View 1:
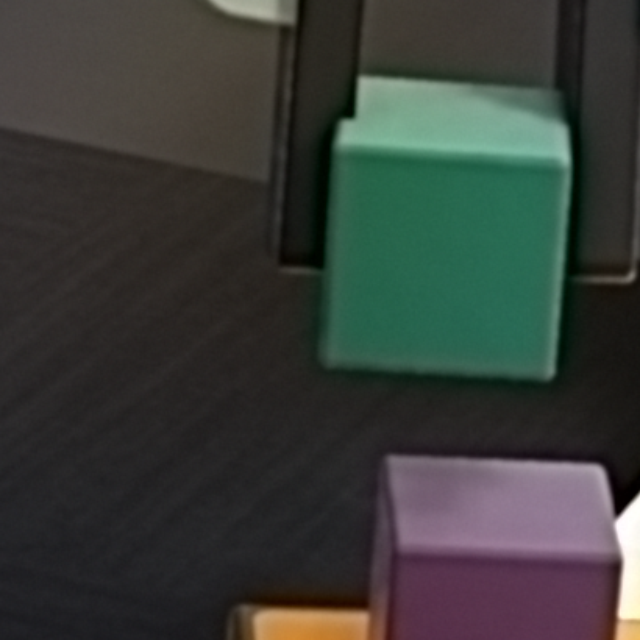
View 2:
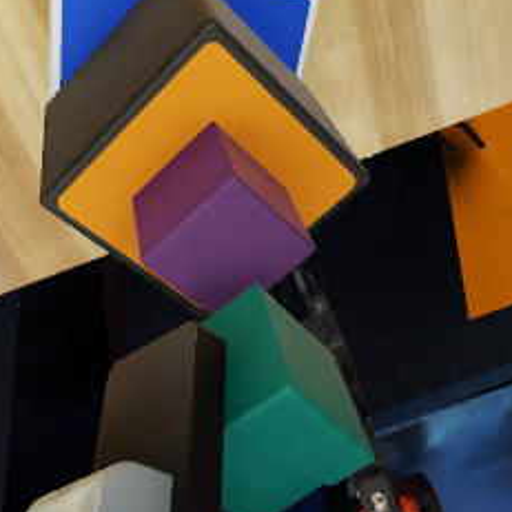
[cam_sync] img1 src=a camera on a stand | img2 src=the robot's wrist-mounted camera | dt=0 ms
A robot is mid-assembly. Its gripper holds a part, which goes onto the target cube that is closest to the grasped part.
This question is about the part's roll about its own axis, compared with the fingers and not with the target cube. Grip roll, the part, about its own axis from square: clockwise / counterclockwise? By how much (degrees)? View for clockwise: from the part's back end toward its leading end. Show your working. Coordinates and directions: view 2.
Across its leading end, its midline runs from (190, 392) to (297, 319)
Square in the fingers, that would run from (194, 394) to (293, 315)
So it's rolled about 5° clockwise
Answer: Clockwise, 5 degrees

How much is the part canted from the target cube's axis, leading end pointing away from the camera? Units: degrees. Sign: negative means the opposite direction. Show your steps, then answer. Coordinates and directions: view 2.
If it were straight, the part would be seen about 44° from end-on
It's seen about 45° from end-on
Its back end leans 45 - 44 = 1° farther from the camera, so its leading end points closer to the camera
Answer: -1

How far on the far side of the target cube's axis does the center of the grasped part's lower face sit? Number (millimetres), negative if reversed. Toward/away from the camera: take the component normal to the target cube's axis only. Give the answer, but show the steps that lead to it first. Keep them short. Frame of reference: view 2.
View 2: leading end at (242, 356), target cube at (230, 256)
View 1: leading end at (436, 334), target cube at (501, 504)
Let g be the gap along the axis, d the offset away from view 2's camera, and s the offset to the right in view 2
s ≈ -3.2 mm
In view 2 it looks 18.3 mm out along the axis: 0.59 g + 0.81 d + 0.02 s = 18.3
In view 1 it looks 17.8 mm out along the axis: 0.92 g + 0.16 d - 0.37 s = 17.8
Solving: g = 16.2 mm, d = 10.9 mm
Answer: 10.9

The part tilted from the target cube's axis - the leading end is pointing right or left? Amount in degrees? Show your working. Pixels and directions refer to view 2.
Leading end at (242, 356)
20 mm back along its center line: (264, 441)
If it were straight, that would be at (266, 439)
The difference has a component of 1.9 px left
At about 6.13 px/mm, that's 1.9 / 6.13 = 0.3 mm
Its back end leans asin(0.3 / 20) = 1° that way, so its leading end points right
Answer: Right, 1 degree

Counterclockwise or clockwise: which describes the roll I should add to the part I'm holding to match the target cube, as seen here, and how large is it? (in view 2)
Counterclockwise, 4°.

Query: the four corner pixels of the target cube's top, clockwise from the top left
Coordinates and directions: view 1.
(379, 452), (605, 462), (627, 557), (391, 547)

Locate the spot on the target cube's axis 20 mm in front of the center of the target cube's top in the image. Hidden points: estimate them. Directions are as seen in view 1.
(516, 334)

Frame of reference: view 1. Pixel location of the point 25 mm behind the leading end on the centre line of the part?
(452, 118)

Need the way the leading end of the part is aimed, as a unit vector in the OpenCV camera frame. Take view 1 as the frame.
[-0.08, 0.94, 0.32]

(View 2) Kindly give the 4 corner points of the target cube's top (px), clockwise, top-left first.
(137, 263), (234, 174), (319, 251), (226, 327)

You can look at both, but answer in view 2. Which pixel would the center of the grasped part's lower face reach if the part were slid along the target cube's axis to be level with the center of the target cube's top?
(227, 302)

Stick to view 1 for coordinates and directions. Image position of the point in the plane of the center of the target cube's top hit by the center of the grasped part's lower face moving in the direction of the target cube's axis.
(425, 471)

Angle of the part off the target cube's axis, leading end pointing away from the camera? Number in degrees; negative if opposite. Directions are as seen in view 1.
-1

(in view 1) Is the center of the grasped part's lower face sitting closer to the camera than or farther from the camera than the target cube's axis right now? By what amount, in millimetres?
Farther, 7.2 mm
